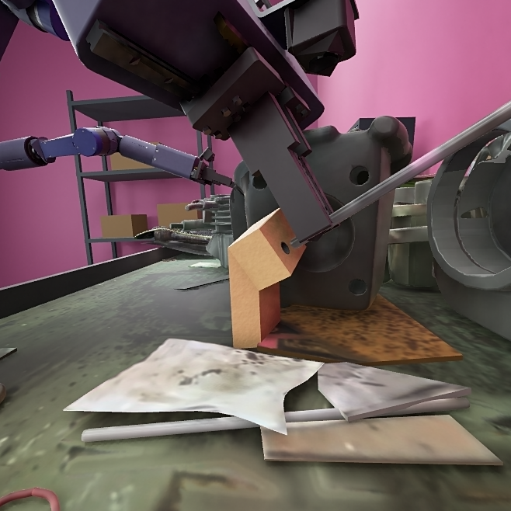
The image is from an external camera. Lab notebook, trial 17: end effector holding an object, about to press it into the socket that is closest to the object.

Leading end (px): (292, 244)
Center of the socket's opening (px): (285, 247)
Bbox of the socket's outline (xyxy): [281, 242, 288, 253]
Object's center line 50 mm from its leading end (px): (393, 182)
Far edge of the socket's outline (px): (287, 246)
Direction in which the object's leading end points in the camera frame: [-0.70, 0.47, 0.53]
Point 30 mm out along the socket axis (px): (340, 218)
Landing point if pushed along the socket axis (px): (285, 248)
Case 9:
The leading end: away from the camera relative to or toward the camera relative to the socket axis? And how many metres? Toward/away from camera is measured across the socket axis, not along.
Toward, 0.0003 m
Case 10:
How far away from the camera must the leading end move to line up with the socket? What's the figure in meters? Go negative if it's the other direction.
0.0003
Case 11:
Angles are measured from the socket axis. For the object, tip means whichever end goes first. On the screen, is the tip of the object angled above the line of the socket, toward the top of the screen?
No
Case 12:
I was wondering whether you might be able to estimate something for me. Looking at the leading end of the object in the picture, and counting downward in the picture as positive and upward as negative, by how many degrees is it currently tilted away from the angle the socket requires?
+3°
